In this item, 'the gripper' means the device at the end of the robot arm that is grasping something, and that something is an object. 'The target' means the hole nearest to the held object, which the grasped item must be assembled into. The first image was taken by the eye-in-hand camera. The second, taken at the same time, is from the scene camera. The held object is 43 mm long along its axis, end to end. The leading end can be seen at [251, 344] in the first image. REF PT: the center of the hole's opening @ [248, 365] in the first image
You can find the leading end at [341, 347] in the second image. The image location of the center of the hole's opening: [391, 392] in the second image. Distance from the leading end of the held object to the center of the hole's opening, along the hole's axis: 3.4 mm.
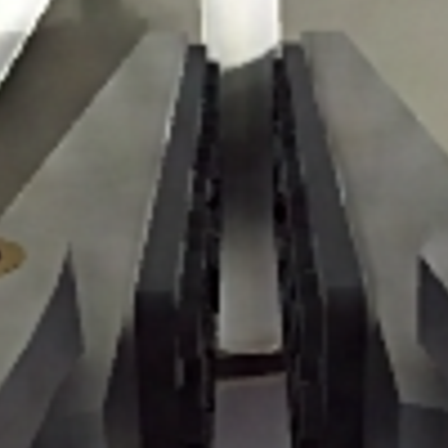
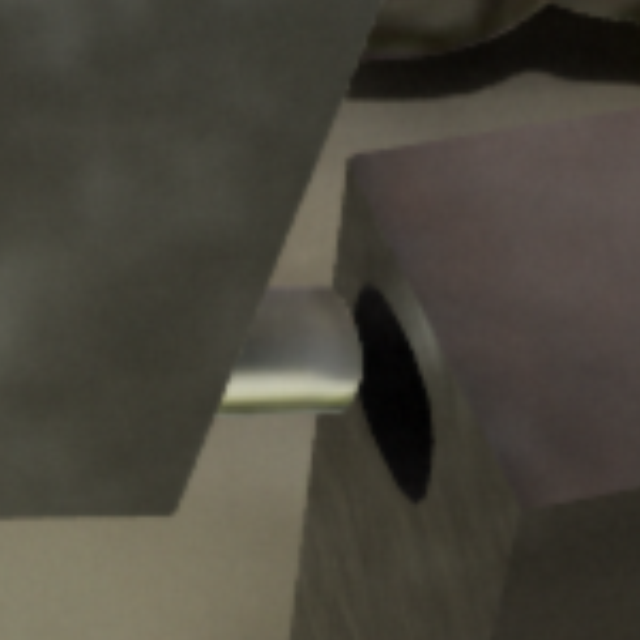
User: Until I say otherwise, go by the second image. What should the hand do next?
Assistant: Swing the object's back end 7.6° toward the bottom of the picture and 4.5° away from the viewer, pivoting on its leading end. Shift the object 3 mm toward the bottom of the picture and 3 mm away from the viewer. Then guide it straight in.
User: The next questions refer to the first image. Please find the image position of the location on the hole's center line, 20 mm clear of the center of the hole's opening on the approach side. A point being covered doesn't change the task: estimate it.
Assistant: [232, 189]
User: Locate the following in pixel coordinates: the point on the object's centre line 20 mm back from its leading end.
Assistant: [245, 165]
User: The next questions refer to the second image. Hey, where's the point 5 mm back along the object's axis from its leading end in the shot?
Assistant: [260, 350]
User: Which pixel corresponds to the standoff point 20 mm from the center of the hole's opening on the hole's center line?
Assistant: [67, 452]
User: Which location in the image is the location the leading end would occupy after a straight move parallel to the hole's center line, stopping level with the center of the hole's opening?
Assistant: [395, 337]
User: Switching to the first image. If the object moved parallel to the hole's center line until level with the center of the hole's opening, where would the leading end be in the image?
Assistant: [254, 373]
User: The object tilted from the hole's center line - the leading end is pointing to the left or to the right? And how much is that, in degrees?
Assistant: 3.0° left
